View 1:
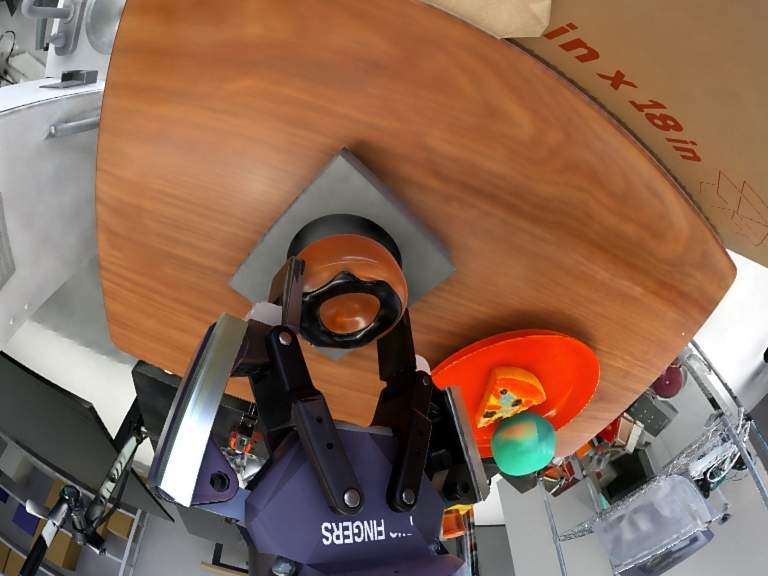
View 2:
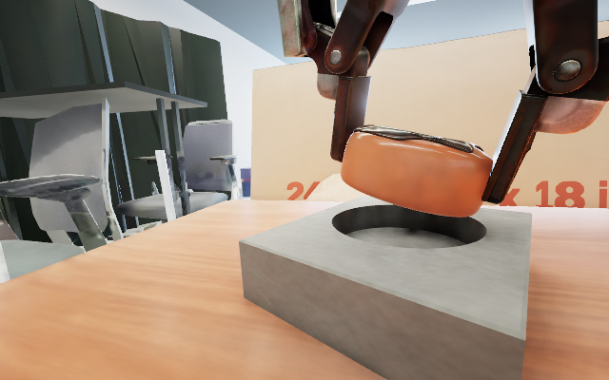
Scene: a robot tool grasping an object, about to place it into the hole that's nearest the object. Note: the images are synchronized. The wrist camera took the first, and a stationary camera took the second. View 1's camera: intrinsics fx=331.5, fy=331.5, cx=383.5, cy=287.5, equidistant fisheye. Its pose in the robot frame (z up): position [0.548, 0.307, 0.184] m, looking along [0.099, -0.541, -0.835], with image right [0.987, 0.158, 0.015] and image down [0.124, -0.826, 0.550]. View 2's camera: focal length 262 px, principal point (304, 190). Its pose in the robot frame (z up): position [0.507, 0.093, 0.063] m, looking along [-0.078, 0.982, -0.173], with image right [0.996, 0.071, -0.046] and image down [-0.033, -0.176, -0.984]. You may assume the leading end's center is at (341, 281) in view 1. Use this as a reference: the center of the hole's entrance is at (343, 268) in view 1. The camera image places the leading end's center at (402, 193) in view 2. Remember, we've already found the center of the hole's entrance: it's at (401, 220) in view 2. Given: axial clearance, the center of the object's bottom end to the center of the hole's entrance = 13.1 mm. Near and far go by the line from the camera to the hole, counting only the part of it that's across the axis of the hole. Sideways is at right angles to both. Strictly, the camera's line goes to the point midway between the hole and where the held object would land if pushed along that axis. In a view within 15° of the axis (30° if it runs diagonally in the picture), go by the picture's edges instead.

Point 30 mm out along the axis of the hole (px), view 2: (403, 156)
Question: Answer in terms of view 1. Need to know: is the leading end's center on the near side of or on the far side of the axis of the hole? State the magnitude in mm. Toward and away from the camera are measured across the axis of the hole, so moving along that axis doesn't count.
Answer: Near side, 0.1 mm
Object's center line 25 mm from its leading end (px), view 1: (349, 314)
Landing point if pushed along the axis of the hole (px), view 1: (343, 268)
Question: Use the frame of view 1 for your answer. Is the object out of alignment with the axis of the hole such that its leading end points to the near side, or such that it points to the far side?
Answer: Near side
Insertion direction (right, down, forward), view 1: [-0.01, -0.55, 0.84]
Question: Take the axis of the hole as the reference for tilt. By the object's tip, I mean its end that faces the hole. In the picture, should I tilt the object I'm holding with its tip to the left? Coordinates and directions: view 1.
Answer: No
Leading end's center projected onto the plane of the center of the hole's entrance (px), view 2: (402, 220)
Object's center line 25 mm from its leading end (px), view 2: (419, 138)
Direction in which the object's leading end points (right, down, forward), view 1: [-0.24, -0.62, 0.75]
